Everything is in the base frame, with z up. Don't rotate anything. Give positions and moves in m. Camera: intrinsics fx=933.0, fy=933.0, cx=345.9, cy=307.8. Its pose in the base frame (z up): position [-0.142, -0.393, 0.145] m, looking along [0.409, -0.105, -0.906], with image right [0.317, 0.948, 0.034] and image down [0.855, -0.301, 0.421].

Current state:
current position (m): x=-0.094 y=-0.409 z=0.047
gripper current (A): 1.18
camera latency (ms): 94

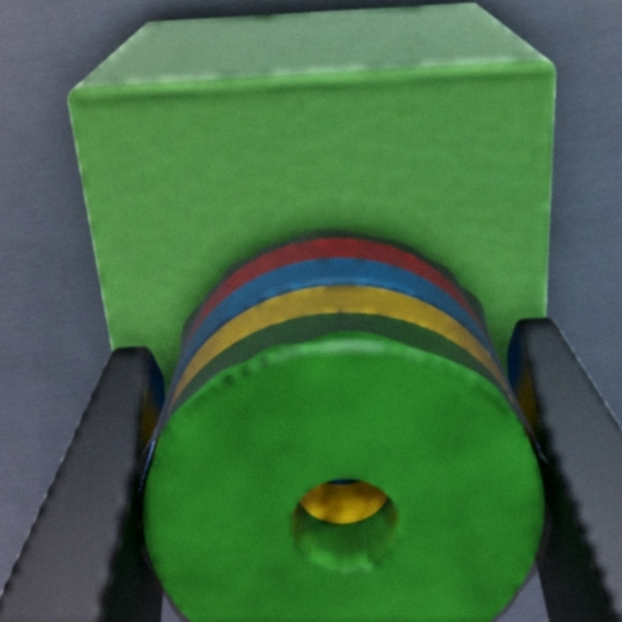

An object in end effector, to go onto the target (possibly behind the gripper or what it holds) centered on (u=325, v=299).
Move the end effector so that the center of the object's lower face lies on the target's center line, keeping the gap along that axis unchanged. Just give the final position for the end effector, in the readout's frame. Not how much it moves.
x=-0.104 y=-0.407 z=0.047
